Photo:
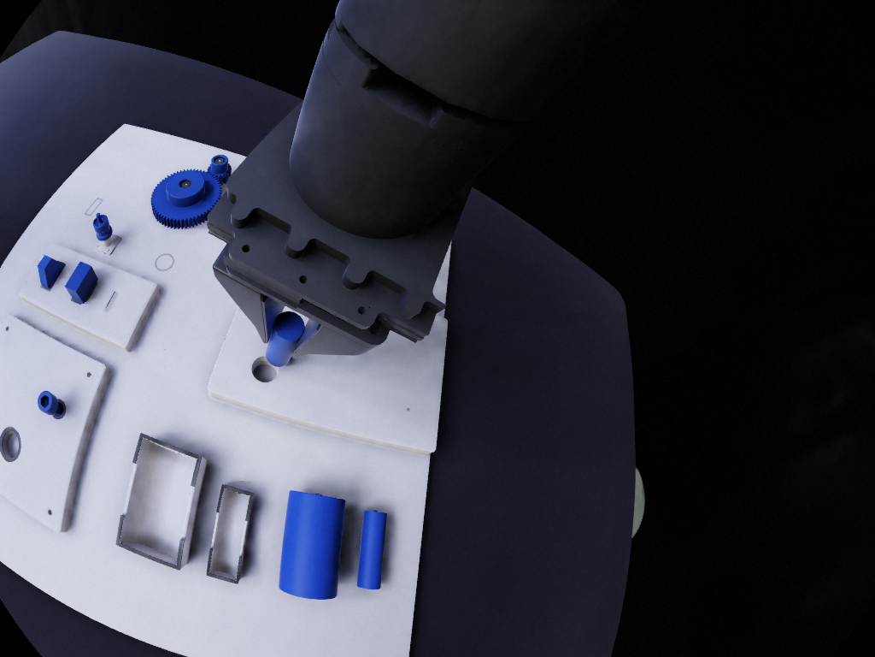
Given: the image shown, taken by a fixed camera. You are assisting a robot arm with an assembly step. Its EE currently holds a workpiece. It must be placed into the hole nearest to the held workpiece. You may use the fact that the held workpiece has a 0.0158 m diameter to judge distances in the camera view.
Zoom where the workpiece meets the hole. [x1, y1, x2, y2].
[220, 280, 330, 390]
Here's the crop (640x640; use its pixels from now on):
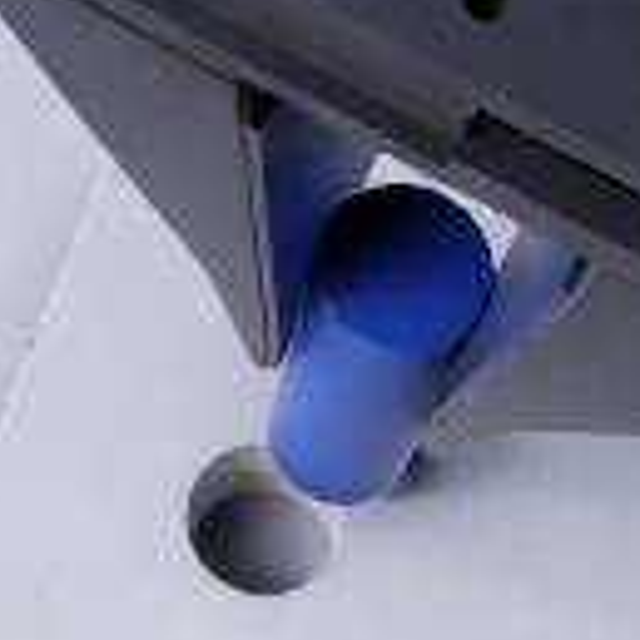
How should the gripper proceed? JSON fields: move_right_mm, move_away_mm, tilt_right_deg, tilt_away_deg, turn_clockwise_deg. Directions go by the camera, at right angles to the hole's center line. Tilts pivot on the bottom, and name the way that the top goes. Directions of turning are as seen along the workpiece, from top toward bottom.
{"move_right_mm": -7.2, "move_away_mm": -8.9, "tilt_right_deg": -4, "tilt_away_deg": 5, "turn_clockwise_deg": 0}
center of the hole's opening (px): (264, 518)
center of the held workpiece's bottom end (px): (339, 434)
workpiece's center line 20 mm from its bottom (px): (362, 374)
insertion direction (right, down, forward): [-0.45, 0.44, 0.78]
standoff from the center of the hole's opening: 4.0 mm
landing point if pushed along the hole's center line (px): (337, 448)
